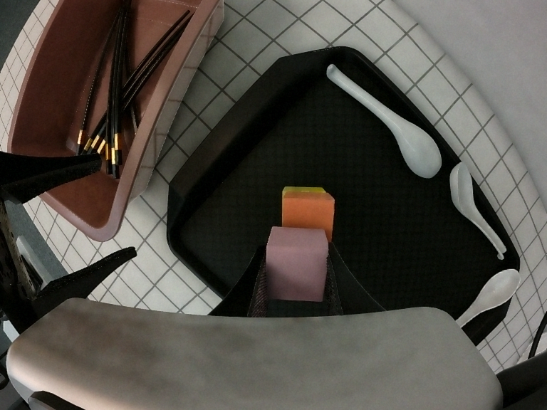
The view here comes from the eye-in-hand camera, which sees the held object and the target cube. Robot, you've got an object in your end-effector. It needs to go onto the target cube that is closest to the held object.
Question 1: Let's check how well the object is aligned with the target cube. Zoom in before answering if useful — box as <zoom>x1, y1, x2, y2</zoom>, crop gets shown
<zoom>220, 160, 390, 330</zoom>
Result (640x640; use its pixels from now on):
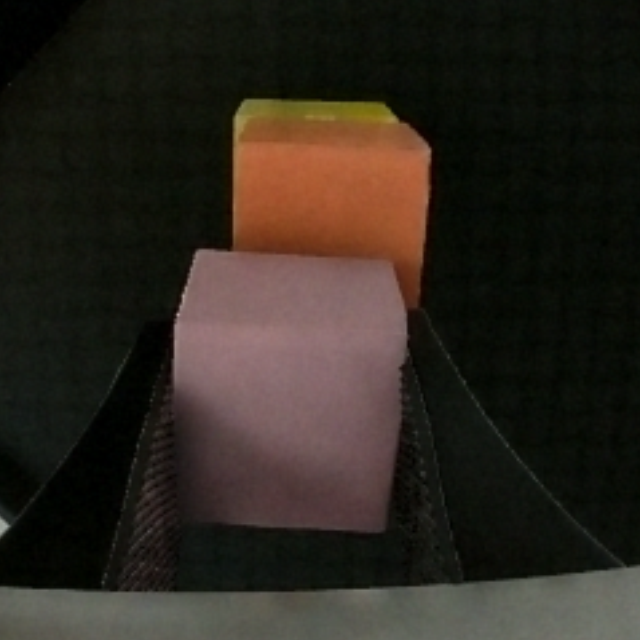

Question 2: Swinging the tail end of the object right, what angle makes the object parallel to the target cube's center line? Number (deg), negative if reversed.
-1

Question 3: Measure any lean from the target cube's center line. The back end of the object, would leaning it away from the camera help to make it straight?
No

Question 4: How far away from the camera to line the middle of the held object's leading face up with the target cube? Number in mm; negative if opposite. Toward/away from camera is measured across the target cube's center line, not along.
-17.9

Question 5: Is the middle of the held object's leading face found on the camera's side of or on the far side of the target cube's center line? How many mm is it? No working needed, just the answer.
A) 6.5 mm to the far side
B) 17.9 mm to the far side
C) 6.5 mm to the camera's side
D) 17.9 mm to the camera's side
B

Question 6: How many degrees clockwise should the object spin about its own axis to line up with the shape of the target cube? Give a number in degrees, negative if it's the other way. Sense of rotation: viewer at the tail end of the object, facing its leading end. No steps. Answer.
-2

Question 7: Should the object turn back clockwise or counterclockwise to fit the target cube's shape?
counterclockwise

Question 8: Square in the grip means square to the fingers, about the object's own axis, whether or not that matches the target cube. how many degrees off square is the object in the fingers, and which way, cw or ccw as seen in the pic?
6° cw

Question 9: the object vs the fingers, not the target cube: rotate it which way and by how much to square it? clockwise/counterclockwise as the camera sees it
counterclockwise, 6°
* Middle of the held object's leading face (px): (287, 343)
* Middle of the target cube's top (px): (330, 240)
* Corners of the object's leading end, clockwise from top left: (195, 247), (392, 259), (373, 432), (188, 420)
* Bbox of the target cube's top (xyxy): [230, 140, 432, 336]
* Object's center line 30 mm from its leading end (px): (286, 422)
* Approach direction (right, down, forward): [0.10, -0.17, 0.98]
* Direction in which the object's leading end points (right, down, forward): [0.09, -0.23, 0.97]
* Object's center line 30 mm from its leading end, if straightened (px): (283, 410)
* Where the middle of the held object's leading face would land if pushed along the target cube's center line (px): (288, 337)
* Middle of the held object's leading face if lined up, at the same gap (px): (330, 245)
